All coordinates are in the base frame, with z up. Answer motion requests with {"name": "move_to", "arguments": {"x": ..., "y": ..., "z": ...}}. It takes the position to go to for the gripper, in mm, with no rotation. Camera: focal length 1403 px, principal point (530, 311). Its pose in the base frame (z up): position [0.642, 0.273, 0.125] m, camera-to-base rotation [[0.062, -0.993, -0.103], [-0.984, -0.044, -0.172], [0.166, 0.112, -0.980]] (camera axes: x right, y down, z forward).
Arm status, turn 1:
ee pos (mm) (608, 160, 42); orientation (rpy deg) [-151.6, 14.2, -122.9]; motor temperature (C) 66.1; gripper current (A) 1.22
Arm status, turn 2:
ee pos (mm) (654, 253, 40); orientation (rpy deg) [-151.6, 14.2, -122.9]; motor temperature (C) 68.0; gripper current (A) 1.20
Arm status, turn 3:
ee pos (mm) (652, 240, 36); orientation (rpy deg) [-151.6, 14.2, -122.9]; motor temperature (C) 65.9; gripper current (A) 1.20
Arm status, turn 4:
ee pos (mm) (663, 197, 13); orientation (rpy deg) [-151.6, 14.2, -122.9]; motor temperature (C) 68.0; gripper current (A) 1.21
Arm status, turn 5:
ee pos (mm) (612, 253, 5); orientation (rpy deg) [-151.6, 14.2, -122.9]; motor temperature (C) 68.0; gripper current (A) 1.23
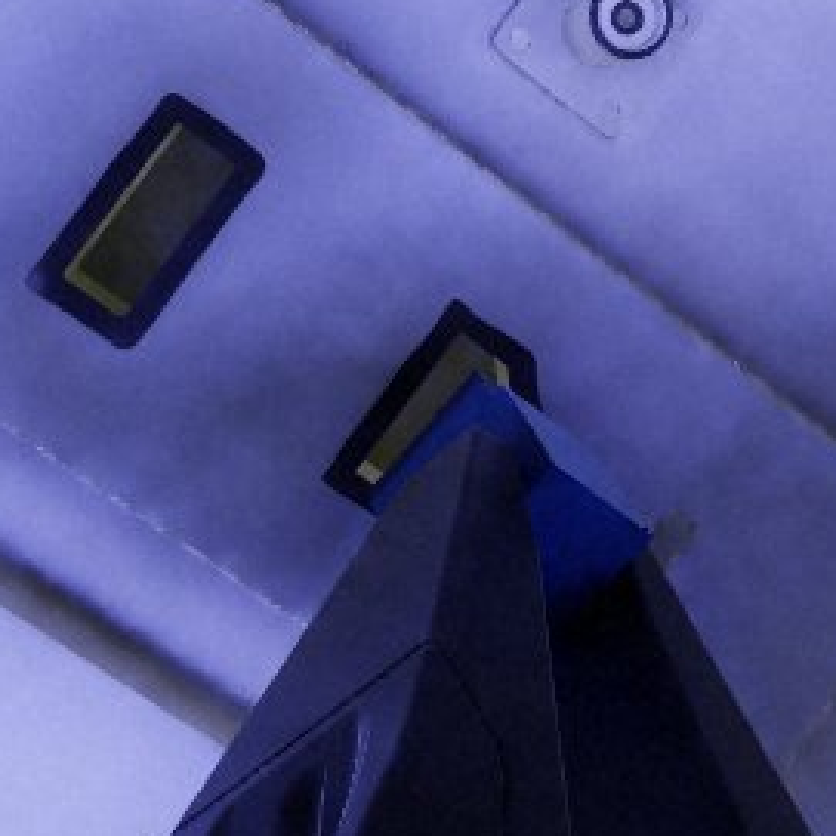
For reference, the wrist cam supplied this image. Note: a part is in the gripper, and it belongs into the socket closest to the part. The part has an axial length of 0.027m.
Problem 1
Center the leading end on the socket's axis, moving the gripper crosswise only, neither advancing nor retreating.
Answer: {"name": "move_to", "arguments": {"x": 613, "y": 253, "z": 5}}
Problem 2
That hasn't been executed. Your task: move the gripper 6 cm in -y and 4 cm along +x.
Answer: {"name": "move_to", "arguments": {"x": 652, "y": 193, "z": 5}}
